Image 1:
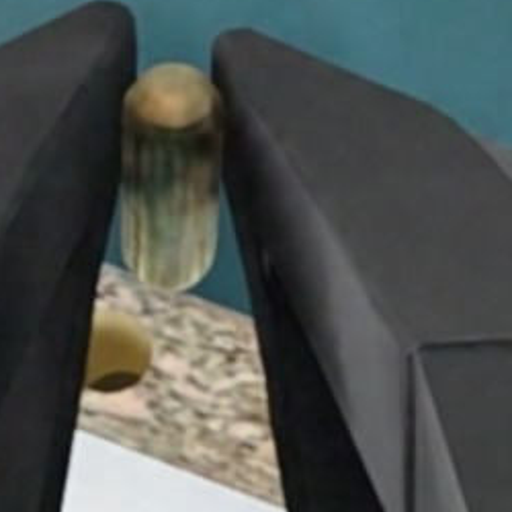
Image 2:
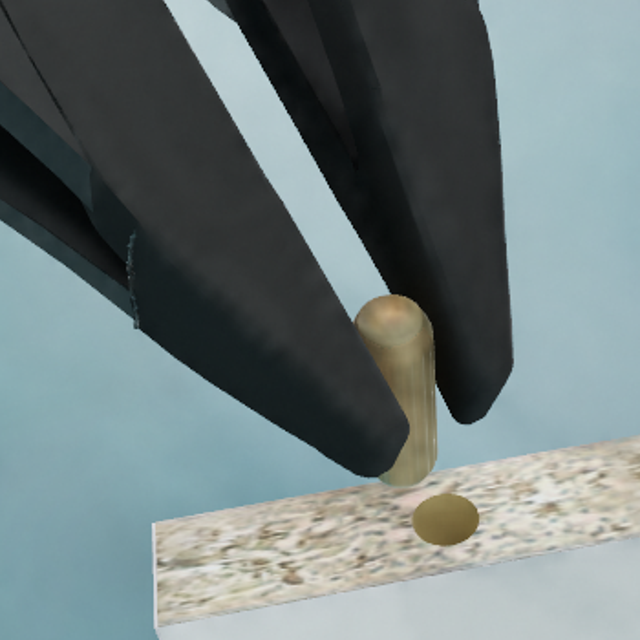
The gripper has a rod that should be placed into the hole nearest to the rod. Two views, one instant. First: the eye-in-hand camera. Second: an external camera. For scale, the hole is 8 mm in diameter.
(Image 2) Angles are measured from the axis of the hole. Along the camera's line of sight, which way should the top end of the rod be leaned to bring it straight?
Away from the camera

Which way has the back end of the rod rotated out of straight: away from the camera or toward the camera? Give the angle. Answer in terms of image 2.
Toward the camera, 10°

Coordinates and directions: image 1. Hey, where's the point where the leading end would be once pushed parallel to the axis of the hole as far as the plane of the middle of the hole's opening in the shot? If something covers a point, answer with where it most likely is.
(177, 326)

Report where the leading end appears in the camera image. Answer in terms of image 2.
(402, 464)

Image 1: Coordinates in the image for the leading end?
(168, 261)

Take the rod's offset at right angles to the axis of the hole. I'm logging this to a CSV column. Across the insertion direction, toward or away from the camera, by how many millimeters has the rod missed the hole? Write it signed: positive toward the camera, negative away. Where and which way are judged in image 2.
5.0

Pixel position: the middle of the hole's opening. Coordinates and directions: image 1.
(108, 351)

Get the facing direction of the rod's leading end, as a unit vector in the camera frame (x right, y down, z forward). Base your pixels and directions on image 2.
[0.03, 0.59, 0.81]

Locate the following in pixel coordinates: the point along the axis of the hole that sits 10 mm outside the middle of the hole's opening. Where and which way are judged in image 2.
(442, 464)

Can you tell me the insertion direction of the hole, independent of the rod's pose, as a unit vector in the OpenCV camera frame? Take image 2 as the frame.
[0.05, 0.71, 0.70]

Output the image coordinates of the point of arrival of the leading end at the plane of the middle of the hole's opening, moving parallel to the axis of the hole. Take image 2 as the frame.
(411, 556)

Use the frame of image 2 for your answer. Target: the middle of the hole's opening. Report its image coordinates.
(445, 519)

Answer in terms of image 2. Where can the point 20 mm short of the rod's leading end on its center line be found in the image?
(393, 351)

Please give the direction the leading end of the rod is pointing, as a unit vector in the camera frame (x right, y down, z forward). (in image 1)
[-0.01, 0.60, 0.80]

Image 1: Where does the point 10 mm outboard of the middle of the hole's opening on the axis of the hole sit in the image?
(99, 313)

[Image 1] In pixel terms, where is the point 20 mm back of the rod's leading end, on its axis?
(172, 128)

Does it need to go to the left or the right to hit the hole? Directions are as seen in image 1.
left

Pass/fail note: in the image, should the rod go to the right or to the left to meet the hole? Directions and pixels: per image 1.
To the left
